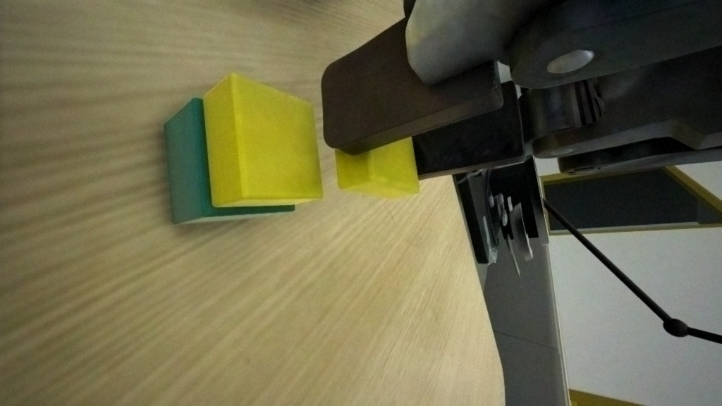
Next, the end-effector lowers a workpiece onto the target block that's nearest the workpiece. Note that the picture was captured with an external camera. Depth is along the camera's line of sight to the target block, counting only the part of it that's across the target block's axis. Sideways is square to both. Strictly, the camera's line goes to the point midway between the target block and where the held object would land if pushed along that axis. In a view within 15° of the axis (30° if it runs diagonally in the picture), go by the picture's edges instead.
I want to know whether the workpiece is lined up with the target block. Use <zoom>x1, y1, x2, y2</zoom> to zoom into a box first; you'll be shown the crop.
<zoom>210, 10, 460, 260</zoom>
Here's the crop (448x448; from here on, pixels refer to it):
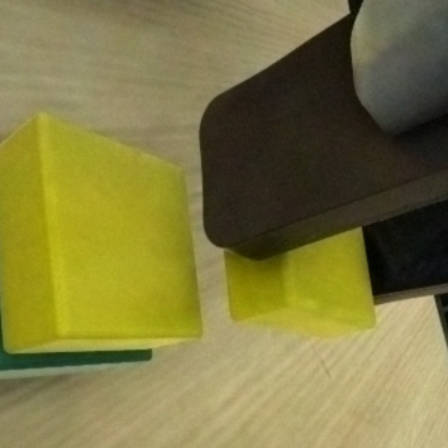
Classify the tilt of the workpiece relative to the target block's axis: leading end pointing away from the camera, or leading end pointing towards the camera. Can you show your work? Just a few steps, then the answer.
If it were straight, the workpiece would be seen about 58° from end-on
It's seen about 59° from end-on
Its rear end leans 59 - 58 = 1° away from the camera, so its leading end points towards the camera
Final answer: towards
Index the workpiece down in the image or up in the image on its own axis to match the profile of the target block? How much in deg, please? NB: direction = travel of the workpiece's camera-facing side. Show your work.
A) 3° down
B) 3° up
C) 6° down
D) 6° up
Across its leading end, its midline runs from (262, 157) to (283, 333)
Matched to the target block, that would run from (257, 154) to (289, 333)
So it's rolled about 6° up in the image
Final answer: C
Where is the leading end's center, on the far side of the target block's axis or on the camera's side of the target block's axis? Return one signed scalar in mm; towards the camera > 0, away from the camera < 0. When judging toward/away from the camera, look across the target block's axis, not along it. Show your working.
Leading end at (272, 242), target block at (134, 238)
Gap along the axis ≈ 14.7 mm
Pushed straight on, it lands at (210, 262)
Its miss has a component of 61.0 px away from the camera
Scale that way ≈ 3.96 px/mm
Offset = 61.0 / 3.96 = 15.4 mm
Final answer: -15.4
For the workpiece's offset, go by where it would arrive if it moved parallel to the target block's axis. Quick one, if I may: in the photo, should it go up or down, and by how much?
Up, 8.5 mm
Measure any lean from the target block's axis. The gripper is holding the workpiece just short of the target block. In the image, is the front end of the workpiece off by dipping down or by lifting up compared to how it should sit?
down
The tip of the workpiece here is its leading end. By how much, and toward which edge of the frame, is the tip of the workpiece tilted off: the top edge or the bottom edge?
3° toward the bottom edge
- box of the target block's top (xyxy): [37, 105, 207, 339]
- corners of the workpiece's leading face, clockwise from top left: (207, 120), (304, 185), (325, 340), (227, 322)
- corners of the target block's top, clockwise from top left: (37, 105), (187, 166), (207, 338), (59, 339)
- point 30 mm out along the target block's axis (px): (288, 170)
